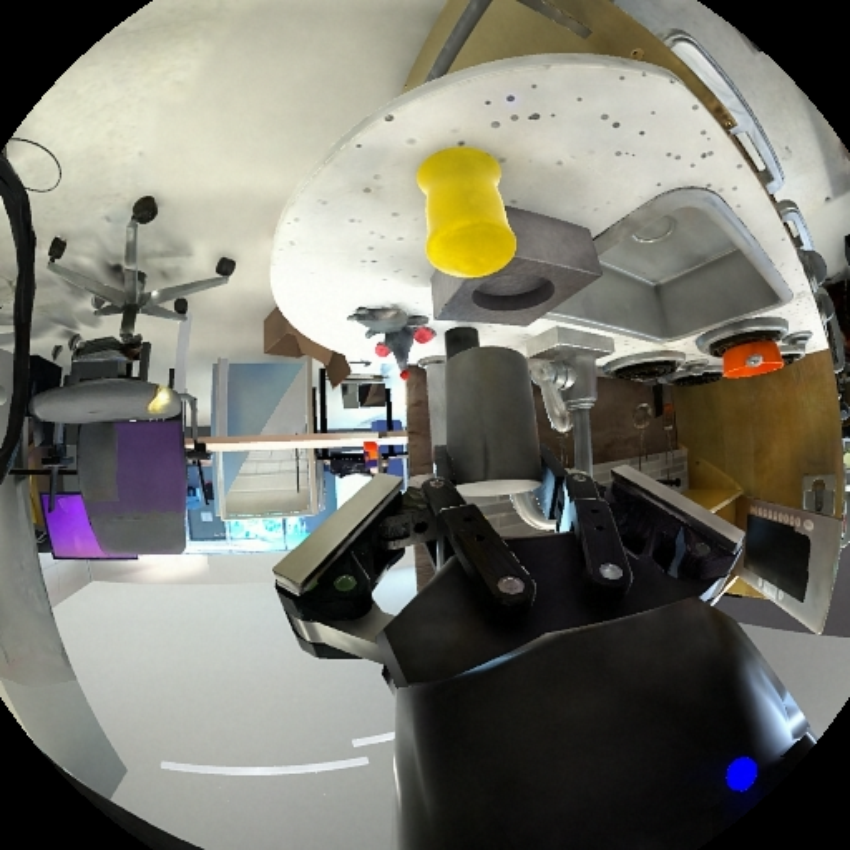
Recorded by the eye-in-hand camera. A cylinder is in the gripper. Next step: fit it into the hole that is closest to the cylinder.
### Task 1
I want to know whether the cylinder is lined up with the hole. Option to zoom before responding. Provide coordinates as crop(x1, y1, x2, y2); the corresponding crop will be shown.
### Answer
crop(380, 240, 670, 530)
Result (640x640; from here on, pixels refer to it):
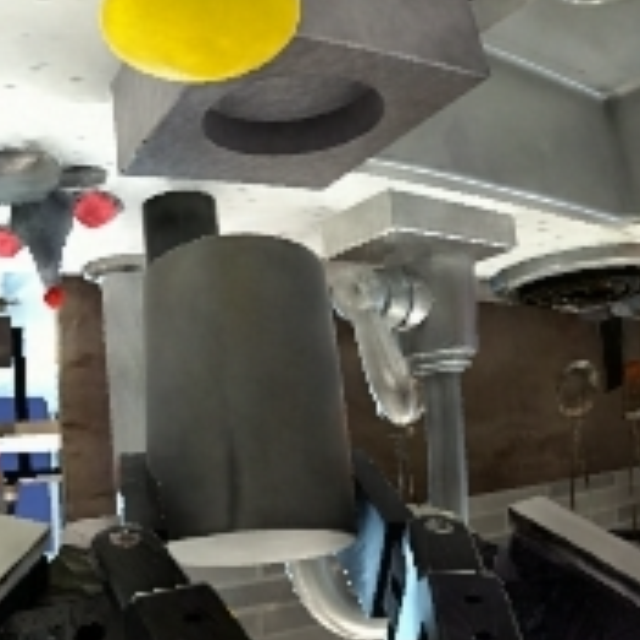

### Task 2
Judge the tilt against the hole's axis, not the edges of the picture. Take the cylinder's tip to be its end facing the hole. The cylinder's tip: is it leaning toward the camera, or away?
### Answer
away

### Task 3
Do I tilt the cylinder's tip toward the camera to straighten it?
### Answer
Yes.

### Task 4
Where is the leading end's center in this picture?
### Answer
(233, 282)

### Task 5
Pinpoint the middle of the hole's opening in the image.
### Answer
(293, 119)

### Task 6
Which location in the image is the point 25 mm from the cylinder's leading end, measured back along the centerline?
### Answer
(242, 382)

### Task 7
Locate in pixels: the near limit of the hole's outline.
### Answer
(292, 74)

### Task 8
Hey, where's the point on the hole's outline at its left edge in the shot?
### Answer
(201, 130)

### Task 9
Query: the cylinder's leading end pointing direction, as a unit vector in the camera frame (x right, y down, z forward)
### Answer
[-0.01, -0.94, 0.35]

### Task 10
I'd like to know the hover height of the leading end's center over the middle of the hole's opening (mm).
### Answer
40

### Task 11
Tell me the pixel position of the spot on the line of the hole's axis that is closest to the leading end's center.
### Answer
(315, 275)

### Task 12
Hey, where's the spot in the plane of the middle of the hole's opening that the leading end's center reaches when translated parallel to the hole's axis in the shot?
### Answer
(215, 126)
